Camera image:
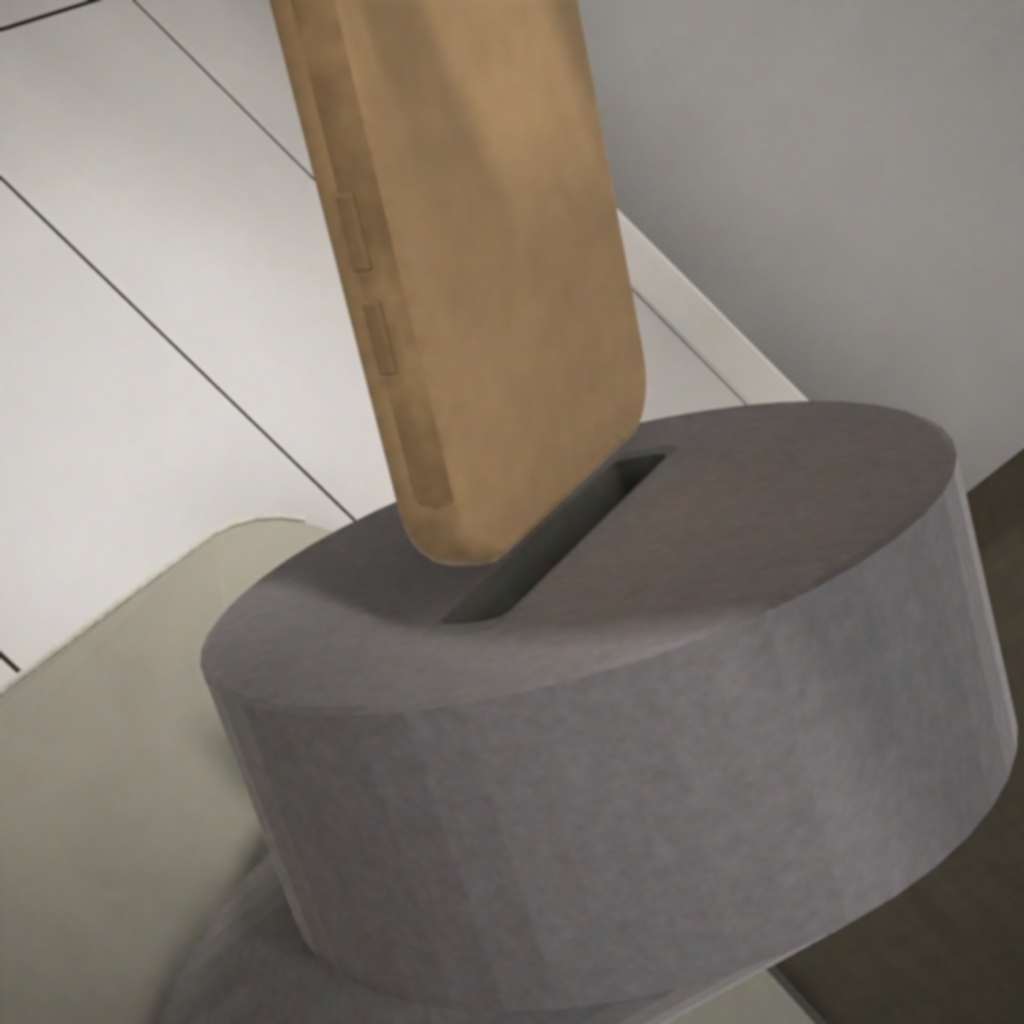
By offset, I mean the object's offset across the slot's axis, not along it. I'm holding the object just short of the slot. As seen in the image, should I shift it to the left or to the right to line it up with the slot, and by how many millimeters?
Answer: To the right, 1 mm
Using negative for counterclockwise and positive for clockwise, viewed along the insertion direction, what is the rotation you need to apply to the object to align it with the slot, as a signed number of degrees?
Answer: -2°
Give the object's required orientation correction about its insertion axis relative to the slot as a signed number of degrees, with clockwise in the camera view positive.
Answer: -2°
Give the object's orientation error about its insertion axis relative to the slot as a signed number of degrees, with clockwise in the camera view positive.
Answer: 2°
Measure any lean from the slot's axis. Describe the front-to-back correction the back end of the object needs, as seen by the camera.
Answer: Leaning away from the camera
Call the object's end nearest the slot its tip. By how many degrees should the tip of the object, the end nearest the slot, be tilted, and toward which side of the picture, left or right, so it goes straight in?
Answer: 4° to the right
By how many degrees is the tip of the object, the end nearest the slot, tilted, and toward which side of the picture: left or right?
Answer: 4° to the left
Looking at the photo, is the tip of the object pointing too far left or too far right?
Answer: It's pointing too far left.
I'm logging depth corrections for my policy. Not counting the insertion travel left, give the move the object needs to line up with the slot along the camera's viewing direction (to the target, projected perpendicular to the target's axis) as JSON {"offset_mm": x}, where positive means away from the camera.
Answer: {"offset_mm": 6}
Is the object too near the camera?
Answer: Yes
